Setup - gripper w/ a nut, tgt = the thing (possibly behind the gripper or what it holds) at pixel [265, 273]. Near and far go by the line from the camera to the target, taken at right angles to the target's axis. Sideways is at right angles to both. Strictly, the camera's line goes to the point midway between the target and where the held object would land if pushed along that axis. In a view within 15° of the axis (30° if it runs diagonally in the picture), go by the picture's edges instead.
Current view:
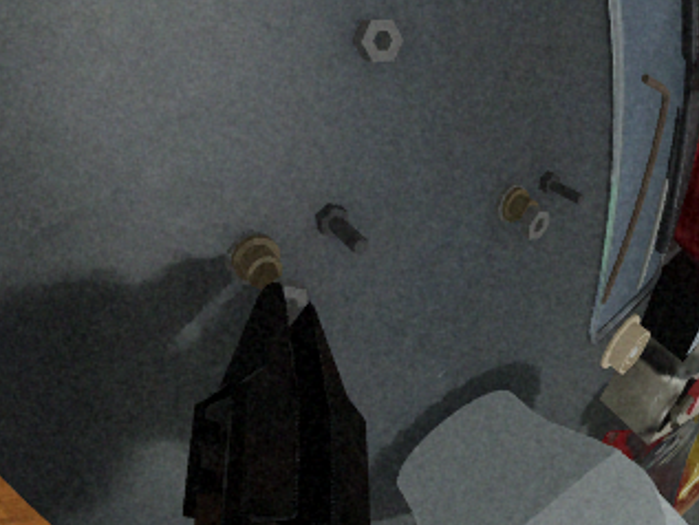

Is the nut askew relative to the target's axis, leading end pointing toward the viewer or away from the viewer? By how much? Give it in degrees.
4 degrees away

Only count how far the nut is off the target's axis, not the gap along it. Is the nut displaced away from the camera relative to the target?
Yes

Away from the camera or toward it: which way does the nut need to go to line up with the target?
toward
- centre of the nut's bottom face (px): [281, 297]
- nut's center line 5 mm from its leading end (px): [287, 306]
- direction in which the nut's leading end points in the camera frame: [-0.31, -0.41, 0.86]
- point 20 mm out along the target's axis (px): [293, 316]
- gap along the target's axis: 0.28 cm
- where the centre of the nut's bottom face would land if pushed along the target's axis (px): [278, 291]
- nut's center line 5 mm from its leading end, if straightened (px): [288, 307]
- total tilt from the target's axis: 4 degrees
